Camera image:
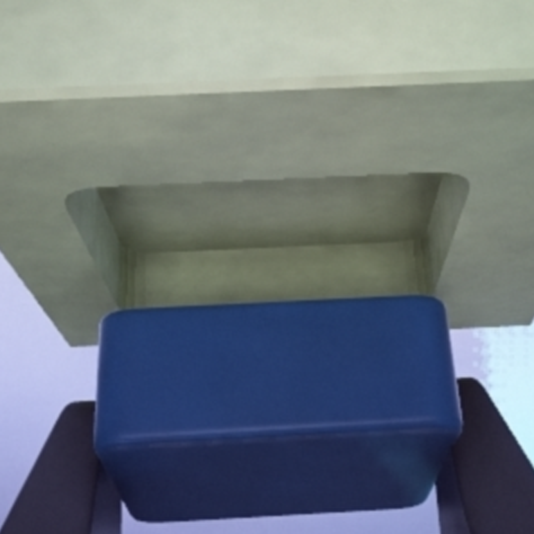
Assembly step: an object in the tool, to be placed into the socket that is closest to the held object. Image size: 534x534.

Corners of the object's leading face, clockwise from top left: x=94, y=307, x=450, y=290, x=412, y=401, x=136, y=415
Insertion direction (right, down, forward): [-0.05, -0.88, 0.46]
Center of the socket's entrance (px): x=272, y=254
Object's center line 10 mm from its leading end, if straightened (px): x=278, y=461

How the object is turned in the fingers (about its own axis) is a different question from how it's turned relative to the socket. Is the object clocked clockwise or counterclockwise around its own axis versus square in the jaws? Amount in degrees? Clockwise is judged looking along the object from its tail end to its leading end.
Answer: 1° clockwise

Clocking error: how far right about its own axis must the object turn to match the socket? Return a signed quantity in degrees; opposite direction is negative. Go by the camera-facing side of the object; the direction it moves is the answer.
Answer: -1
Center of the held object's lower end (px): x=274, y=360

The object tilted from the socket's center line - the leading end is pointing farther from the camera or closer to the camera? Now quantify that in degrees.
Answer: 5° farther

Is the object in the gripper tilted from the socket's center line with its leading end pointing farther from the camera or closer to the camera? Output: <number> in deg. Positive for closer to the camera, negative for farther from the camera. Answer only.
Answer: -5
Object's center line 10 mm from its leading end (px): x=279, y=459

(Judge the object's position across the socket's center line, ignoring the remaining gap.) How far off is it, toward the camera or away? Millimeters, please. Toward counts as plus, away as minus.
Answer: -12 mm

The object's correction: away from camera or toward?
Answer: Toward the camera.
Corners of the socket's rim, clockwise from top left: x=56, y=188, x=476, y=170, x=430, y=302, x=122, y=316

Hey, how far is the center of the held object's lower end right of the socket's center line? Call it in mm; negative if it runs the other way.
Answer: 0
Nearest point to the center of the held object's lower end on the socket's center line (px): x=275, y=325
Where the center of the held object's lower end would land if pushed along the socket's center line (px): x=272, y=295
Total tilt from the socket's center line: 5°
